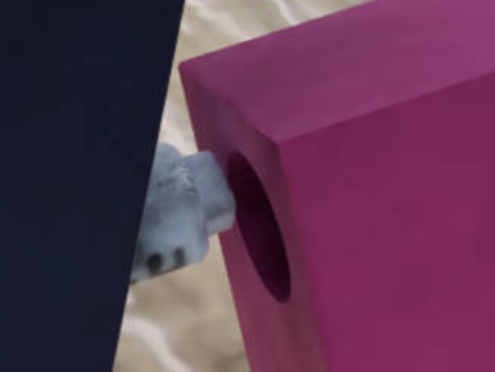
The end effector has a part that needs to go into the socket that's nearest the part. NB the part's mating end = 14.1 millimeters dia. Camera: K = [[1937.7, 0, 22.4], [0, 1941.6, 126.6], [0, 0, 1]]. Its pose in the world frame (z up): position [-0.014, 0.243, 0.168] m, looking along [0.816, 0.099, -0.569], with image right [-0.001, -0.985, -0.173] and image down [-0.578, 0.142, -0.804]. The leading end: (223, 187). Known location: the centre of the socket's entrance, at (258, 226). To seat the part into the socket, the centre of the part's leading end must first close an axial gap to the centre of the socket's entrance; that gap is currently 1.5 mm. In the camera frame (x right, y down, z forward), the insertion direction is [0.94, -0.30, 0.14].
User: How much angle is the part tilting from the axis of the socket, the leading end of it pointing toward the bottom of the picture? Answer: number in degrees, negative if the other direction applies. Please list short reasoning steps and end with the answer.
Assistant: Leading end at (223, 187)
10 mm back along its center line: (138, 215)
If it were straight, that would be at (138, 215)
The difference has a component of 0.5 px toward the top of the picture
At about 9.21 px/mm, that's 0.5 / 9.21 = 0.1 mm
Its rear end leans asin(0.1 / 10) = 1° that way, so its leading end points toward the bottom of the picture
Answer: 1
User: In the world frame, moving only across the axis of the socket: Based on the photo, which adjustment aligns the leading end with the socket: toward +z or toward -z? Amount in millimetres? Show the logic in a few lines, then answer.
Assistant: Move toward the bottom of the picture ≈ 5.2 mm, along [-0.61, -0.18, -0.77]
Move further from the camera ≈ -3.1 mm, along [0.74, 0.22, -0.63]
z: 5.2 × -0.77 + -3.1 × -0.63 = -2.1 mm
Answer: -z, 2.1 mm
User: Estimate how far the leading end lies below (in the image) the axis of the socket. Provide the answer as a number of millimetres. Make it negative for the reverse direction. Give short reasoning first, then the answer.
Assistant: Leading end at (223, 187), socket at (258, 226)
Gap along the axis ≈ 1.5 mm
Pushed straight in, it lands at (236, 183)
Its miss has a component of 47.7 px toward the top of the picture
Scale that way ≈ 9.23 px/mm
Offset = 47.7 / 9.23 = 5.2 mm
Answer: -5.2
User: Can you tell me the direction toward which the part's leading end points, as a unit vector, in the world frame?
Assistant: [0.28, -0.96, 0.00]
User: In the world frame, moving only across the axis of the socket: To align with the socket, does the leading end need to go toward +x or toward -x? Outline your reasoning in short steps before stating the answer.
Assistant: Move toward the bottom of the picture ≈ 5.2 mm, along [-0.61, -0.18, -0.77]
Move further from the camera ≈ -3.1 mm, along [0.74, 0.22, -0.63]
x: 5.2 × -0.61 + -3.1 × 0.74 = -5.5 mm
Answer: -x
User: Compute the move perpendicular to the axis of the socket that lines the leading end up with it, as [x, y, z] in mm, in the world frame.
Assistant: [-5.4, -1.6, -2.0]
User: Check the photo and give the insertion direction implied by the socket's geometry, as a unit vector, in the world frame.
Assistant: [0.29, -0.96, 0.00]
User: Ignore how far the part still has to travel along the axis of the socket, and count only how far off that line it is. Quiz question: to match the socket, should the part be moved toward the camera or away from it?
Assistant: Toward it
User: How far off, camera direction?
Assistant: 3.1 mm too far from the camera.
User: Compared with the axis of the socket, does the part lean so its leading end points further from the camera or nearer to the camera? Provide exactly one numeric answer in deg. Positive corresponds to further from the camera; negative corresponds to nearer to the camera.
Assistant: -1
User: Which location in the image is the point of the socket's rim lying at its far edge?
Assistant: (240, 231)
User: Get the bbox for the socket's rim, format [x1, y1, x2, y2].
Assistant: [226, 149, 290, 303]
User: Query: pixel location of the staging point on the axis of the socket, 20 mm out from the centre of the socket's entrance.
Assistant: (84, 284)
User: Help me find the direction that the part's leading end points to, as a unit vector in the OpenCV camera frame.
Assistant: [0.95, -0.30, 0.13]
